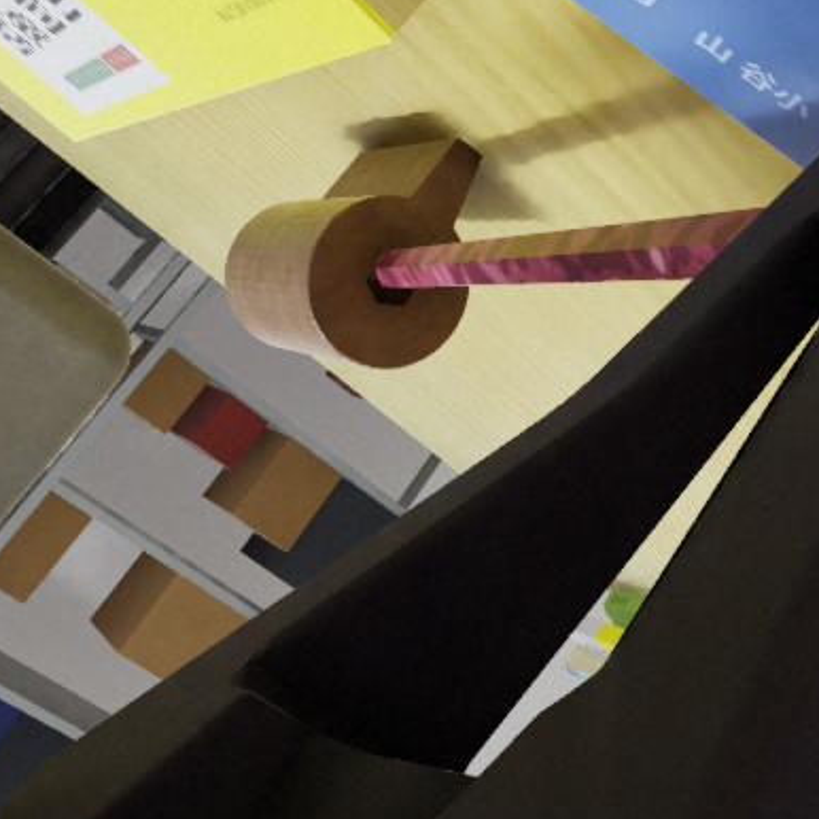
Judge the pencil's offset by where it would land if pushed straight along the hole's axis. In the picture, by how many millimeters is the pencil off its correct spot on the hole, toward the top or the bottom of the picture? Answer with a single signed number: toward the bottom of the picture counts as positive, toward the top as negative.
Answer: -2.2 mm
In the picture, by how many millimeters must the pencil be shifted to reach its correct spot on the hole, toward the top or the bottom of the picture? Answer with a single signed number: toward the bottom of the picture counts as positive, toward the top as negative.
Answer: +2.2 mm
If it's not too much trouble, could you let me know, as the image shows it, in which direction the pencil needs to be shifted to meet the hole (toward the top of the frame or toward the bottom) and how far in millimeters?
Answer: Toward the bottom of the frame, 2.2 mm
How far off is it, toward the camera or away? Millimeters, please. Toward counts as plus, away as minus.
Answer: +1.2 mm
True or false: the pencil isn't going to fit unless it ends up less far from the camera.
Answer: False
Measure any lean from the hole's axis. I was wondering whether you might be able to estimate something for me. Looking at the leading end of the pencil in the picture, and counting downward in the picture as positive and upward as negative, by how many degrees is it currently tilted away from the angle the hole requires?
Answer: +2°
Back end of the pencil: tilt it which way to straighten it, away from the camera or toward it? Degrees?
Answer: Away from the camera, 7°
